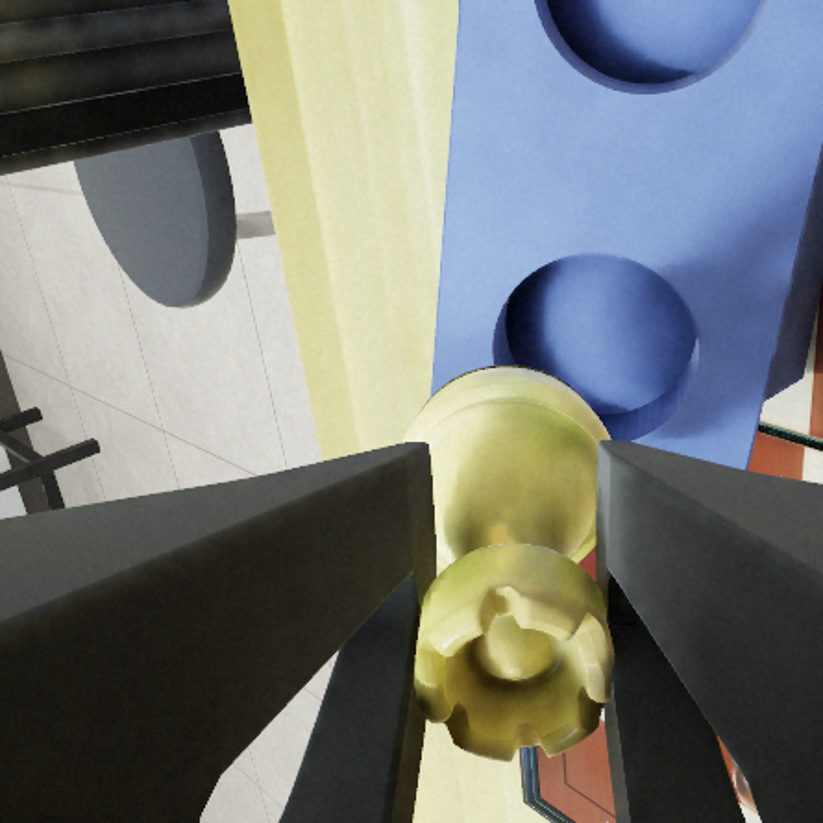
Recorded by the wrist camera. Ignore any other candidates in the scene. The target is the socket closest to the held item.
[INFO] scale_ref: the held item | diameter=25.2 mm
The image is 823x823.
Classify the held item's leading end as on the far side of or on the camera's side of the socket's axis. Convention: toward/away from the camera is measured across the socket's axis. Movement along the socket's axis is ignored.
far side

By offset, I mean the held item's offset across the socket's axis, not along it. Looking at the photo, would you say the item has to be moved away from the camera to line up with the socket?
No

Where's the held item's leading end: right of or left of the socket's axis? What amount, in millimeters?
7 mm left

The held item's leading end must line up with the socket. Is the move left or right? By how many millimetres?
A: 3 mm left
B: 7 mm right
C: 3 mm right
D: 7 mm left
B

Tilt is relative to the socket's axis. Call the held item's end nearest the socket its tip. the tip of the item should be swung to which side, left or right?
right

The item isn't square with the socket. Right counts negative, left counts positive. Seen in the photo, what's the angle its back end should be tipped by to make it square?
10°
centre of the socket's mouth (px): (593, 354)
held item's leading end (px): (505, 455)
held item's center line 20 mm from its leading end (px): (509, 544)
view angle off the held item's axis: 27°
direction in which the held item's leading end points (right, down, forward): [0.02, -0.43, 0.90]
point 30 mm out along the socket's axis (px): (572, 447)
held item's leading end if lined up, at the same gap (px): (575, 431)
